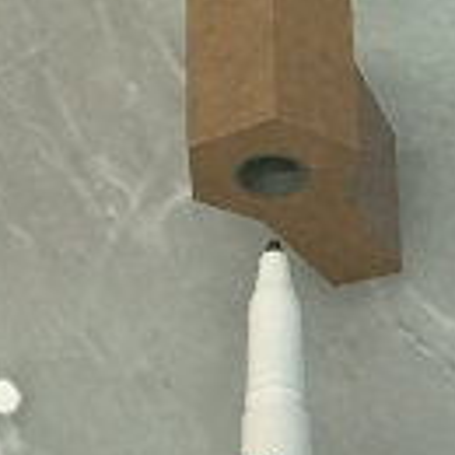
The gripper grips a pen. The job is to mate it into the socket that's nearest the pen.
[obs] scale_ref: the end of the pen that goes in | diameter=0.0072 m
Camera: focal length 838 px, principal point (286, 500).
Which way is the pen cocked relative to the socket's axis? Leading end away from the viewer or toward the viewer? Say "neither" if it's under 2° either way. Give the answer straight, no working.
away

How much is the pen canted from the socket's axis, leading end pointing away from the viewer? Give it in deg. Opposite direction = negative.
13

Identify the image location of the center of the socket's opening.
(271, 176)

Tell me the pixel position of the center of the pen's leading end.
(274, 240)

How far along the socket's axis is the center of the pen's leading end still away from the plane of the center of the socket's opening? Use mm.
13 mm

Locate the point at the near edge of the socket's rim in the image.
(270, 156)

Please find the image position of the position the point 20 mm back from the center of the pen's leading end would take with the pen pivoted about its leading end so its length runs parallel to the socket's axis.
(277, 357)

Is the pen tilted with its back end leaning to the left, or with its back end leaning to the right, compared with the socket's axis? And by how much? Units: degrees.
1° left

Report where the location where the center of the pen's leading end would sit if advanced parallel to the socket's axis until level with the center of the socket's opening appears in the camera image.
(272, 166)

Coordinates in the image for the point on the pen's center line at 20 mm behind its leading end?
(275, 343)

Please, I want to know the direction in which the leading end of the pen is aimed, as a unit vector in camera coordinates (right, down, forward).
[-0.01, -0.92, 0.40]

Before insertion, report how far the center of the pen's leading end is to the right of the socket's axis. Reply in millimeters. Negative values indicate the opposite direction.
0

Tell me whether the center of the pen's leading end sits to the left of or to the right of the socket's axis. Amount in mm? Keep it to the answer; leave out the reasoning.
0 mm
